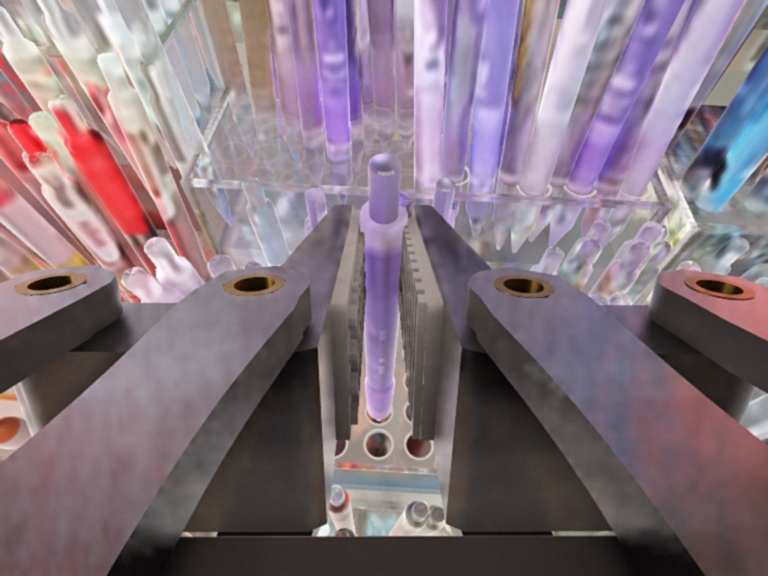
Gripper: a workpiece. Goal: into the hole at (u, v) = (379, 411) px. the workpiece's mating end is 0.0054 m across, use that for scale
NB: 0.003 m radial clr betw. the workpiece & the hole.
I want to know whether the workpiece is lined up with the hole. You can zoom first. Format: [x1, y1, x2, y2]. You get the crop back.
[320, 380, 420, 480]
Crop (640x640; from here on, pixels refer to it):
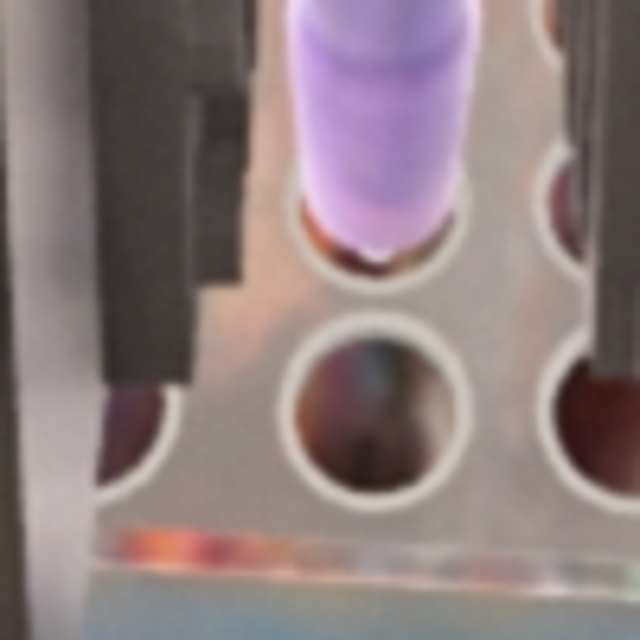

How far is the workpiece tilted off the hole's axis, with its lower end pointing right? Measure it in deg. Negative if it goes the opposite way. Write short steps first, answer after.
Lower end at x=378, y=252
30 mm back along its center line: x=381, y=100
If it were straight, that would be at x=382, y=103
The difference has a component of 1.2 px left
At about 16.05 px/mm, that's 1.2 / 16.05 = 0.1 mm
Its upper end leans asin(0.1 / 30) = 0° that way
Answer: 0

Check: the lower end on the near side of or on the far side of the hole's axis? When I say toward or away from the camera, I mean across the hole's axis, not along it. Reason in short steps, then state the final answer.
Lower end at x=378, y=252, hole at x=377, y=199
Gap along the axis ≈ 4.9 mm
Pushed straight in, it lands at x=377, y=273
Its miss has a component of 74.1 px to the near side
Scale that way ≈ 13.58 px/mm
Offset = 74.1 / 13.58 = 5.5 mm
Answer: near side

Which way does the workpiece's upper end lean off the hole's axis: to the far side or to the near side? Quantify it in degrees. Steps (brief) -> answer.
If it were straight, the workpiece would be seen about 17° from end-on
It's seen about 18° from end-on
Its upper end leans 18 - 17 = 1° to the far side, so its lower end points to the near side
Answer: 1° to the far side
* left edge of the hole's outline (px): x=299, y=197
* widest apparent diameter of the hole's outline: 157 px
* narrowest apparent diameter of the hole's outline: 153 px
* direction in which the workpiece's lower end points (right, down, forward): [-0.02, 0.56, 0.83]
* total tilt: 0°
